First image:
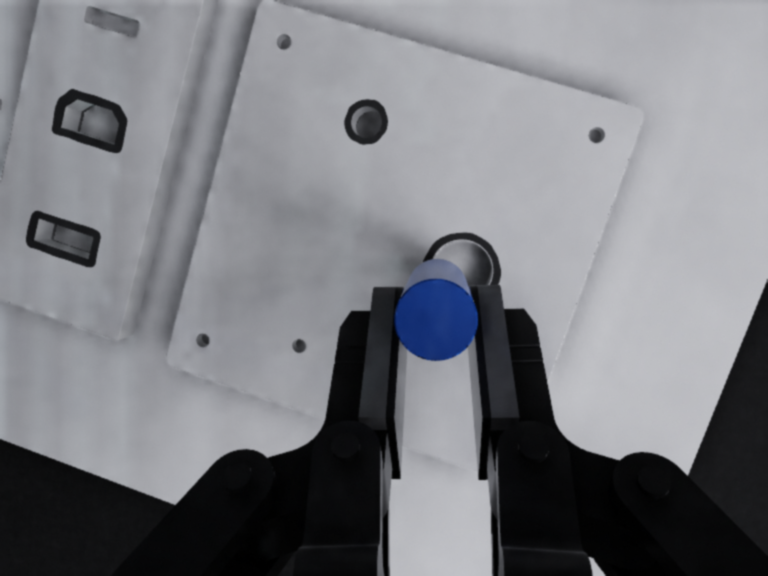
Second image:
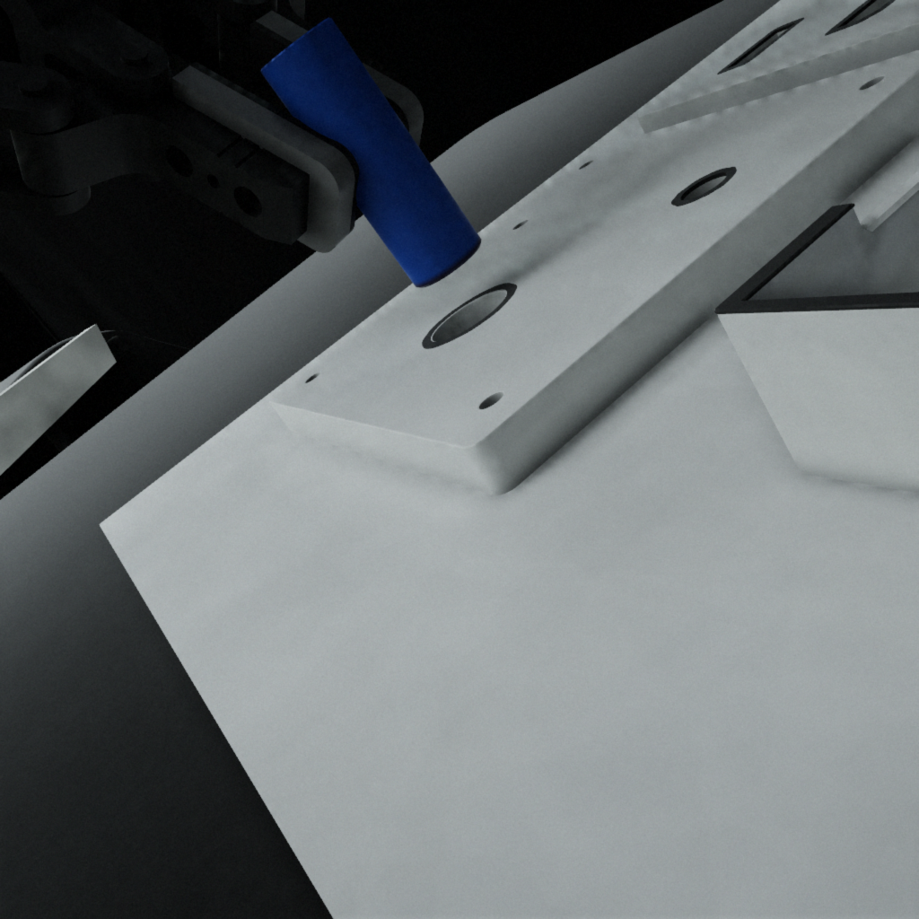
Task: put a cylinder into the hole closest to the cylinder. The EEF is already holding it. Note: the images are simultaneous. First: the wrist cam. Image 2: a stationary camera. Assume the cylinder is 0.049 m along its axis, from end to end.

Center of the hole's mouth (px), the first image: [461, 270]
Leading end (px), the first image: [437, 288]
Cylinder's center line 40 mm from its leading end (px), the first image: [436, 312]
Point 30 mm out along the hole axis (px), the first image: [459, 280]
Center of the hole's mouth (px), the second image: [468, 315]
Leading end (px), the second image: [449, 264]
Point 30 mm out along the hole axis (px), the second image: [383, 181]
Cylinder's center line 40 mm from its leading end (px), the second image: [325, 87]
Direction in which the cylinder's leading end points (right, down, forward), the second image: [0.57, 0.74, 0.36]
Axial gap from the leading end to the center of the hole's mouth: 9.0 mm
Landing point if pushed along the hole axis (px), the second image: [473, 302]
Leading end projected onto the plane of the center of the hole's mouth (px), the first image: [438, 285]
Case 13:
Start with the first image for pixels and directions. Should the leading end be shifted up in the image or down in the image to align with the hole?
Up
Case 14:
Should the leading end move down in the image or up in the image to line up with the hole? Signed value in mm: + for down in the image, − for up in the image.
-4.2
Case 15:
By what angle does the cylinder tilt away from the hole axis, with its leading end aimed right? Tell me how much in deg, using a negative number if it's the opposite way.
-3
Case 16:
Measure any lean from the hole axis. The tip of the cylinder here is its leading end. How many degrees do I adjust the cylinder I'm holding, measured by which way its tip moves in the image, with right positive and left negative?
3°
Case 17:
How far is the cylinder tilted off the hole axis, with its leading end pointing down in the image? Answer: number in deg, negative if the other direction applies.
-1
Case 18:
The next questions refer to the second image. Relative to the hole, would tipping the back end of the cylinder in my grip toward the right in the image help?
Yes
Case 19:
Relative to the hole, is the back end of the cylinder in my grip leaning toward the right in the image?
No
